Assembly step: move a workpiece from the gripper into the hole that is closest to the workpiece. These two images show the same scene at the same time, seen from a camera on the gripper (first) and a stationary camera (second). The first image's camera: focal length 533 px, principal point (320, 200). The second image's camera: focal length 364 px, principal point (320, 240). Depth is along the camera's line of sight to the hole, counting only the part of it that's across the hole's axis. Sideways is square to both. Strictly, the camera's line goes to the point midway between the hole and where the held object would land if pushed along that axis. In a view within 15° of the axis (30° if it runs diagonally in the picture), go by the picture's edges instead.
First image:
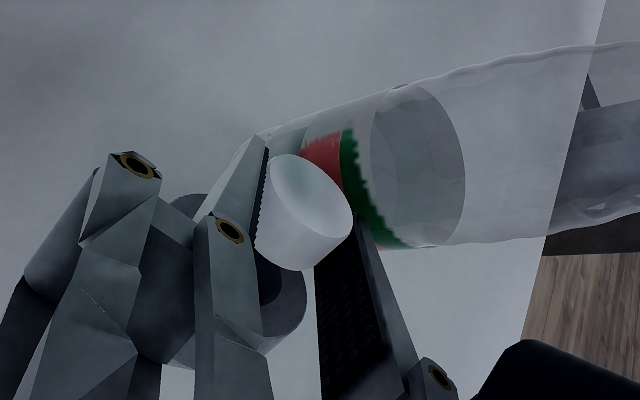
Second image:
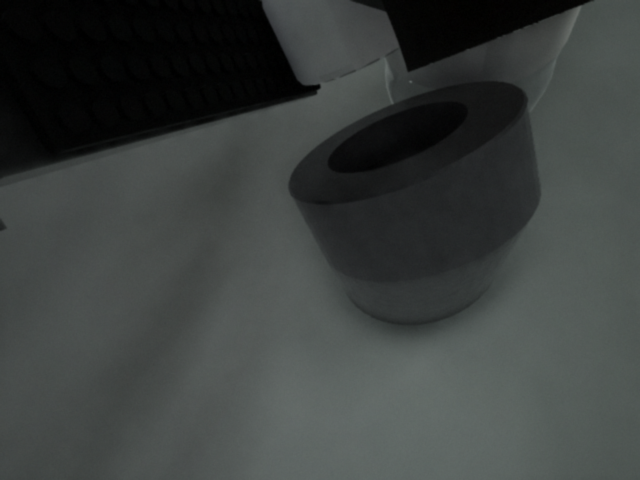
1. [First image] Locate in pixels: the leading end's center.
(277, 229)
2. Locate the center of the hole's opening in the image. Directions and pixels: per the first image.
(239, 260)
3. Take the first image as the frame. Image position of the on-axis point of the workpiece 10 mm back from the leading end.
(296, 210)
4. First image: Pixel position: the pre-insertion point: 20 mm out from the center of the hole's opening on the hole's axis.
(273, 224)
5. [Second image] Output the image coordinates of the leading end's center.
(367, 51)
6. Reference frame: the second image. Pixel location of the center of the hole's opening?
(392, 135)
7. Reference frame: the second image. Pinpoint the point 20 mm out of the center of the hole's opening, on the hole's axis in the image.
(365, 55)
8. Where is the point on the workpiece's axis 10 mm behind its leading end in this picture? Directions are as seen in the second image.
(349, 3)
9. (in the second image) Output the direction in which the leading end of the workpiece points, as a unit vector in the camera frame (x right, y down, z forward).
[0.43, 0.75, 0.51]
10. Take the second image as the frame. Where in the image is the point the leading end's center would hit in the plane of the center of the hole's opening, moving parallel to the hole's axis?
(396, 137)
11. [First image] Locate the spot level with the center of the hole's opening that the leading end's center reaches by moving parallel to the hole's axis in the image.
(240, 266)
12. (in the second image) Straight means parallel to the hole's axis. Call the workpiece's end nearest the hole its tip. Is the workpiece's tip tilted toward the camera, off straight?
No.
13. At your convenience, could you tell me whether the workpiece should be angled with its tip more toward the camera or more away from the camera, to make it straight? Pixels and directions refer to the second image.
Toward
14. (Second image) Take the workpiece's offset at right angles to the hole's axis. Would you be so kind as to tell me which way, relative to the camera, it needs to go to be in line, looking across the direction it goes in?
Away from the camera
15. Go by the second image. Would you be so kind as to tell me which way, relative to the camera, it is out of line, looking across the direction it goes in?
Toward the camera
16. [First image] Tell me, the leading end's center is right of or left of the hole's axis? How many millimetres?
2.1 mm right
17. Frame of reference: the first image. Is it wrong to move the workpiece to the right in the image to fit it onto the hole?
Yes
